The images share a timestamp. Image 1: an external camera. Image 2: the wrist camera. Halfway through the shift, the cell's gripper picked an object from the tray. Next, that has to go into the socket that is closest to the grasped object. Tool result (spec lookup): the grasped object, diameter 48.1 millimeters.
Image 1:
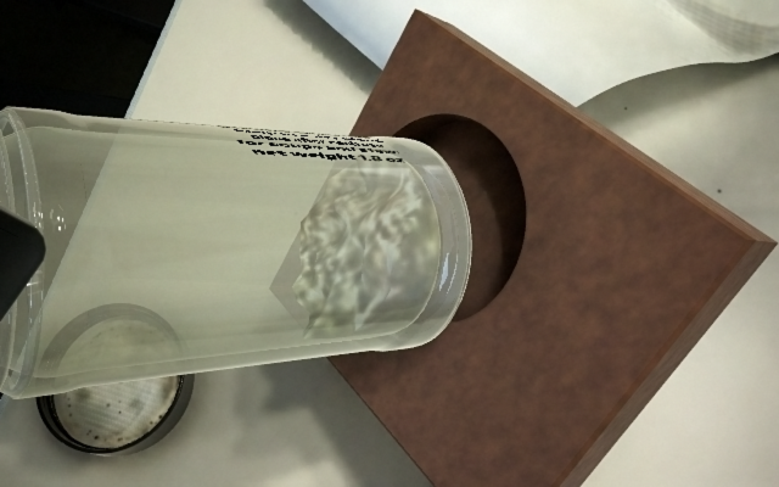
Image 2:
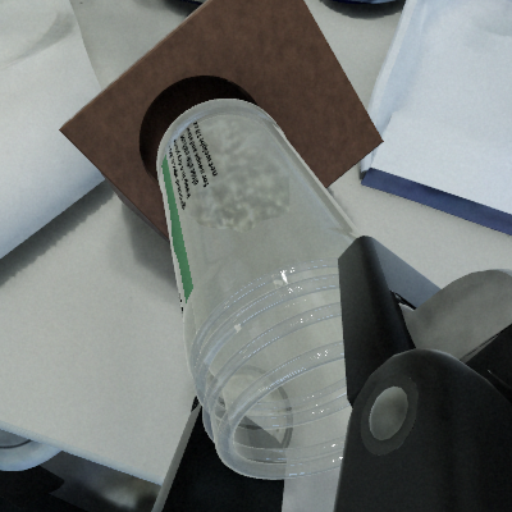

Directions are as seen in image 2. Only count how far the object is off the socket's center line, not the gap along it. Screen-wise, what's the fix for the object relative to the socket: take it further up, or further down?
Take it further up on the screen.

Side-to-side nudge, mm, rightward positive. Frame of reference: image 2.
-4.7 mm

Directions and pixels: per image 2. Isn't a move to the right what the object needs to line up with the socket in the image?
No

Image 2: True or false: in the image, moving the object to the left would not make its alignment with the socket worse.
True

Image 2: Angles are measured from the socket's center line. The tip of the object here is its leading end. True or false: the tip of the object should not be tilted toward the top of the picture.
True
